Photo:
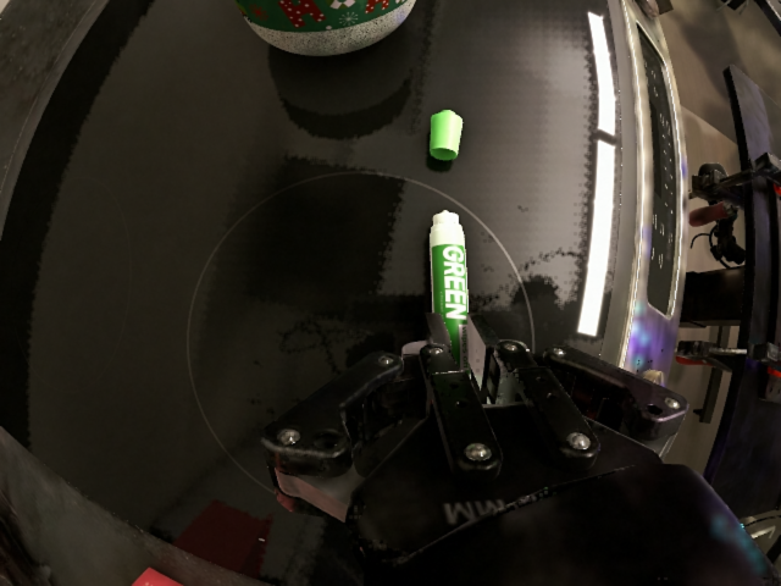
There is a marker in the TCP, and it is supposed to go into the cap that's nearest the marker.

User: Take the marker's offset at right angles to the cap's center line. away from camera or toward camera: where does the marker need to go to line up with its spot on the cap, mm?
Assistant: away from camera, 3.4 mm
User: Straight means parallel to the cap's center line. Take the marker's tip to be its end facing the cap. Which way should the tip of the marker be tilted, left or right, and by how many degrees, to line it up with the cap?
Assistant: Right, 10 degrees
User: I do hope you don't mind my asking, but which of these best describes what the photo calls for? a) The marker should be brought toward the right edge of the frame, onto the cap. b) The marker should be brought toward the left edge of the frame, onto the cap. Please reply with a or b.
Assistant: b
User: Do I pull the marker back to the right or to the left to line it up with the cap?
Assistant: left
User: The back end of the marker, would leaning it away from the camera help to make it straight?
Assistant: Yes
